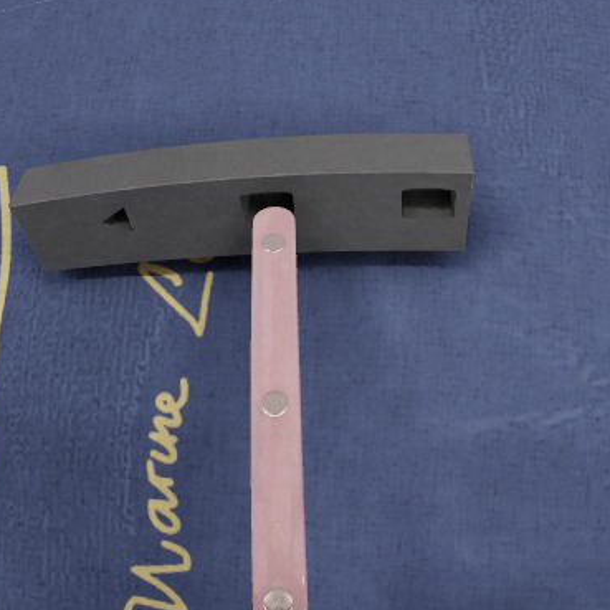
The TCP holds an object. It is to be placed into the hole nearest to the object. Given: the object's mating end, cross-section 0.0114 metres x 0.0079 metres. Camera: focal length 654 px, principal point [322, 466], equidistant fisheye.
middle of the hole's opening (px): [268, 207]
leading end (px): [274, 214]
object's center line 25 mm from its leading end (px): [274, 288]
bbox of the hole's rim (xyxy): [238, 191, 296, 223]
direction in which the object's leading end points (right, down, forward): [-0.04, -0.95, 0.31]
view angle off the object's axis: 50°
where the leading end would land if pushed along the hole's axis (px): [277, 192]
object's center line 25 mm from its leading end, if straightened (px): [265, 280]
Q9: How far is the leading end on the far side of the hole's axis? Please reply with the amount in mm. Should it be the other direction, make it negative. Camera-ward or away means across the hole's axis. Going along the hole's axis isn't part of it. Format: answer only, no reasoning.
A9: -6.4
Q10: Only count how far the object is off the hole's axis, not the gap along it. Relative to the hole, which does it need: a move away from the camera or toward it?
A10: away
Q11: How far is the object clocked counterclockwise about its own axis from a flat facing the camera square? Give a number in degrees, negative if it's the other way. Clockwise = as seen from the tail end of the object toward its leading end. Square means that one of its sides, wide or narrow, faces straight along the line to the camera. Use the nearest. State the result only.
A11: 3
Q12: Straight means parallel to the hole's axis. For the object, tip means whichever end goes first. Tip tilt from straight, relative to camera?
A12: 7° toward the camera.
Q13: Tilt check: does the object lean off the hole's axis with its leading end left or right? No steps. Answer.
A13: left
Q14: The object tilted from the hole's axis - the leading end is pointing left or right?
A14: left
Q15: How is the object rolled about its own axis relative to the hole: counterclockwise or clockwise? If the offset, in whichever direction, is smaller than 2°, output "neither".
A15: clockwise
